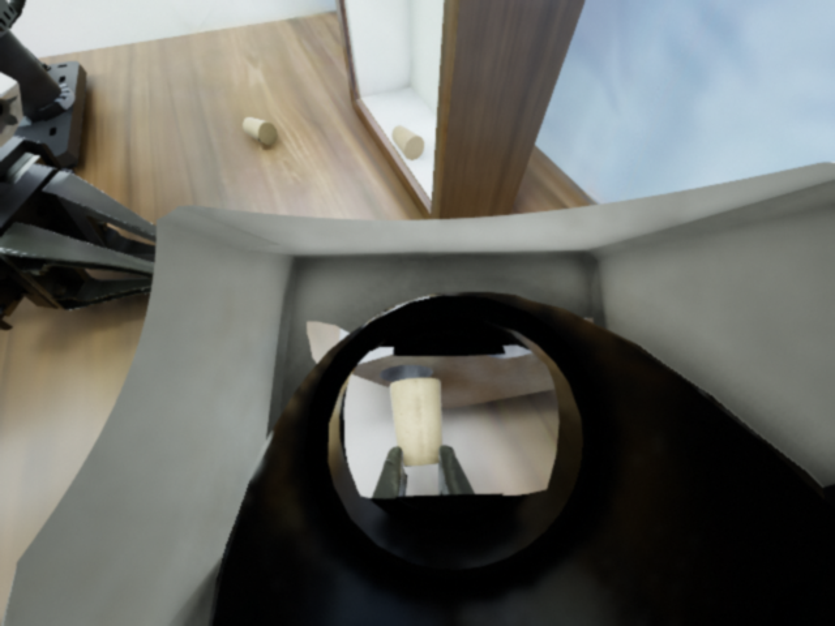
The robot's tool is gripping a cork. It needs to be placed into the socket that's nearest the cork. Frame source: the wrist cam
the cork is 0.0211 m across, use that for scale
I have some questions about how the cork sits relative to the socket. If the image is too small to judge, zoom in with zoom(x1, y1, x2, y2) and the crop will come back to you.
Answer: zoom(360, 360, 500, 500)
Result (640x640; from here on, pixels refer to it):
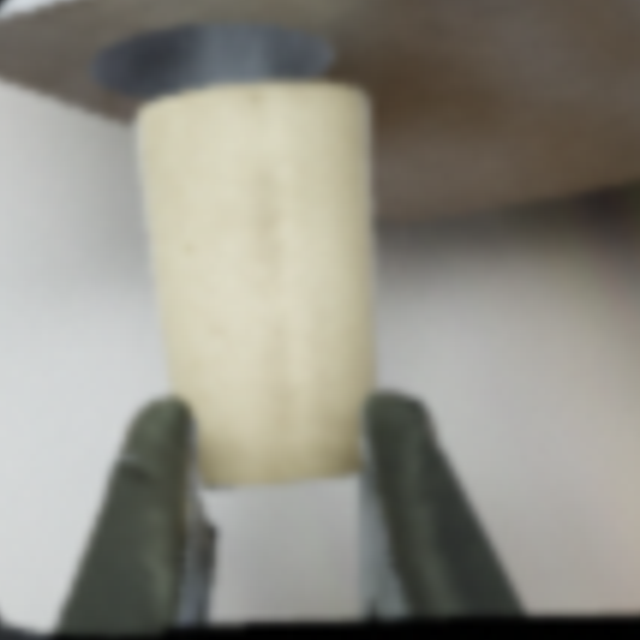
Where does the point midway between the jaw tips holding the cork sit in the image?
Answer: (277, 448)
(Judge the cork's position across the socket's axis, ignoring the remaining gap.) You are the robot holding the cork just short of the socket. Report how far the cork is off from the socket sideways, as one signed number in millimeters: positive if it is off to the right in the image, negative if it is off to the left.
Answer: +3.4 mm
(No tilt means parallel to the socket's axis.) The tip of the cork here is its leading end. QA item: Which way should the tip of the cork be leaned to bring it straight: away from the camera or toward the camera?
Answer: The tip should be leaned 5° away from the camera.
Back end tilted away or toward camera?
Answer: away
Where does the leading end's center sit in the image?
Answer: (251, 107)
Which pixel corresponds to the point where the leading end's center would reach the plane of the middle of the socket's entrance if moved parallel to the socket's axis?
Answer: (249, 69)
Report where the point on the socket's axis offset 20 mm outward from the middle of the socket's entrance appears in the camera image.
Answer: (222, 296)
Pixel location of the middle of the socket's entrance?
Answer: (211, 65)
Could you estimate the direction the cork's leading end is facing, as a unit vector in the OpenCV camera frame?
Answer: [-0.08, -0.91, 0.41]
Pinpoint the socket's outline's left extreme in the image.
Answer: (88, 72)
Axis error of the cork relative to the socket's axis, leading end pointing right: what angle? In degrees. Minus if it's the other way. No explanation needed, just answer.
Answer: -1
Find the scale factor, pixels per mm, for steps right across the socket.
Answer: 11.1
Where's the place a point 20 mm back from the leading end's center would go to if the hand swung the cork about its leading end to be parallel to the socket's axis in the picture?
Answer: (265, 342)
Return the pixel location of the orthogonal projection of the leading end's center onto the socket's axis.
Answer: (213, 103)
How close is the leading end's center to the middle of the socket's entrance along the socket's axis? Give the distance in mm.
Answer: 3.5 mm
